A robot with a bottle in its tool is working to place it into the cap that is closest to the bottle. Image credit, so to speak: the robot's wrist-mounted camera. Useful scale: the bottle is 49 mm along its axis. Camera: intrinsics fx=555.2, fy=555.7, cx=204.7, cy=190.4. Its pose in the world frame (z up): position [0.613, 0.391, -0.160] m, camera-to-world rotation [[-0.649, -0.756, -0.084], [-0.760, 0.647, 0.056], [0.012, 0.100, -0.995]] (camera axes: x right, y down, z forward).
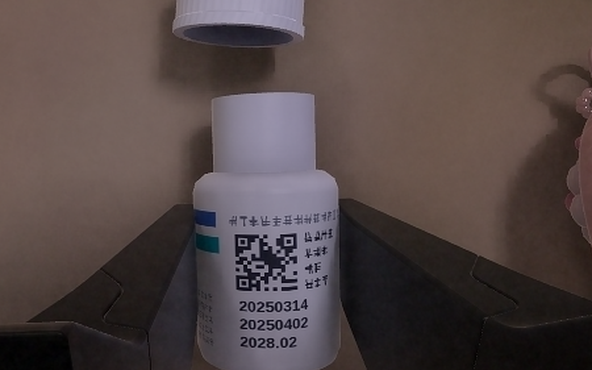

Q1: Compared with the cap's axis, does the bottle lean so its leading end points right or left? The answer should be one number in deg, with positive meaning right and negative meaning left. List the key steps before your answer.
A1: Leading end at (262, 98)
30 mm back along its center line: (266, 258)
If it were straight, that would be at (251, 256)
The difference has a component of 14.4 px right
At about 5.28 px/mm, that's 14.4 / 5.28 = 2.7 mm
Its back end leans asin(2.7 / 30) = 5° that way, so its leading end points left
Answer: -5
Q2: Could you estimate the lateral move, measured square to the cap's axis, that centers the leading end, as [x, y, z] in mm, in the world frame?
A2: [3.5, 3.7, -3.6]
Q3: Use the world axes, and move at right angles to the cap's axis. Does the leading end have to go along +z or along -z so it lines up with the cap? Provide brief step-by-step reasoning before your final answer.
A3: Move right ≈ -5.4 mm, along [-0.69, -0.72, 0.08]
Move to the far side ≈ 3.1 mm, along [-0.06, -0.06, -1.00]
z: -5.4 × 0.08 + 3.1 × -1.0 = -3.5 mm
Answer: -z
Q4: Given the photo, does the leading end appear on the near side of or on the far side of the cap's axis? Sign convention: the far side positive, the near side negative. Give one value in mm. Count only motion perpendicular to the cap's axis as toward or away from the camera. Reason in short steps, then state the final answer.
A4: Leading end at (262, 98), cap at (237, 36)
Gap along the axis ≈ 11.5 mm
Pushed straight in, it lands at (266, 34)
Its miss has a component of 3.1 px to the near side
Scale that way ≈ 0.98 px/mm
Offset = 3.1 / 0.98 = 3.2 mm
Answer: -3.2
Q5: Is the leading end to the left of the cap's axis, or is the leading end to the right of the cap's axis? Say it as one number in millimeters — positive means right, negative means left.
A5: 5.4
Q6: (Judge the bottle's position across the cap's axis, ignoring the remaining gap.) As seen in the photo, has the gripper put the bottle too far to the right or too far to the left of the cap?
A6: It has put it too far to the right.
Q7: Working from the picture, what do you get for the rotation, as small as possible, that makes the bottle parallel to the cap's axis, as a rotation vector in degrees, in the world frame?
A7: [-1, -1, -5]
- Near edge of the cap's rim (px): (236, 25)
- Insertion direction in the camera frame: [0.06, -0.99, -0.10]
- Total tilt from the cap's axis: 5°
